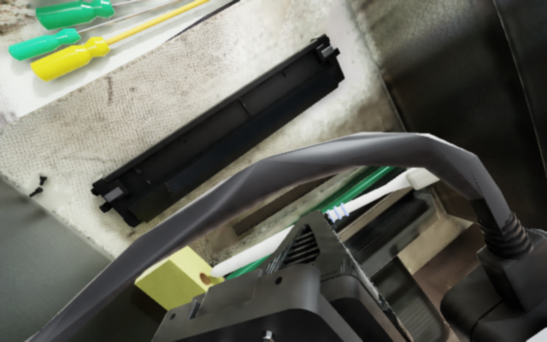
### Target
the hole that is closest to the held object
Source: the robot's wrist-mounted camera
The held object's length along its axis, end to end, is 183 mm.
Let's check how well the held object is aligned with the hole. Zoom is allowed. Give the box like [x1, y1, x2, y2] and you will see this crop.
[170, 240, 270, 340]
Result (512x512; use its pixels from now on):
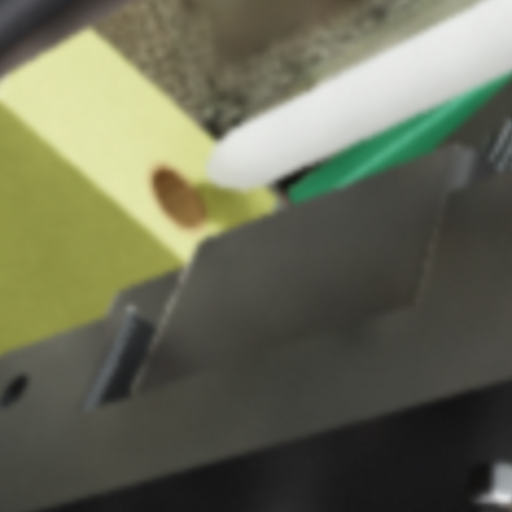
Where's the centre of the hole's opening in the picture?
(177, 198)
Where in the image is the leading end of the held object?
(213, 174)
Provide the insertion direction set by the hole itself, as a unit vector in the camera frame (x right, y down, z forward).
[-0.76, 0.55, 0.33]
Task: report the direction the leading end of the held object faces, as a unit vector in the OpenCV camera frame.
[-0.80, 0.49, 0.34]
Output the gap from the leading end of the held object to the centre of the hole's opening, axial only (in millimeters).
7 mm
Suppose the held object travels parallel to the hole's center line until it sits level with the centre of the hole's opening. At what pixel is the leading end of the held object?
(183, 193)
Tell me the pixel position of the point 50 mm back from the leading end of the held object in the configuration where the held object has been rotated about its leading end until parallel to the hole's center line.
(455, 27)
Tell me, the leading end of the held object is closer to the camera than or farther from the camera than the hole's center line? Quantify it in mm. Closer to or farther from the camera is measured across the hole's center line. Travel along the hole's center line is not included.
farther, 2 mm
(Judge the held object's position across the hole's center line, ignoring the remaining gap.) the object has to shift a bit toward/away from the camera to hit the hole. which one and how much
toward, 2 mm
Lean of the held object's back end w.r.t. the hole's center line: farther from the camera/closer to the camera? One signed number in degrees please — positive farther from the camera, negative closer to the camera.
0
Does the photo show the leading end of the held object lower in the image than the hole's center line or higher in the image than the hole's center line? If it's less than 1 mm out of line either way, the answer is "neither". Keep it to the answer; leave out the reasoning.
neither
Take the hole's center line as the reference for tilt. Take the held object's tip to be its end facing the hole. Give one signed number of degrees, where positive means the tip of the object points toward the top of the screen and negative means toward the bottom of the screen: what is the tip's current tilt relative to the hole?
4
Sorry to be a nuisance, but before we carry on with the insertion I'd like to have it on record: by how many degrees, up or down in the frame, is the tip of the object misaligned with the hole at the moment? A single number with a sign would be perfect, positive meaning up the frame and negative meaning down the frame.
+4°
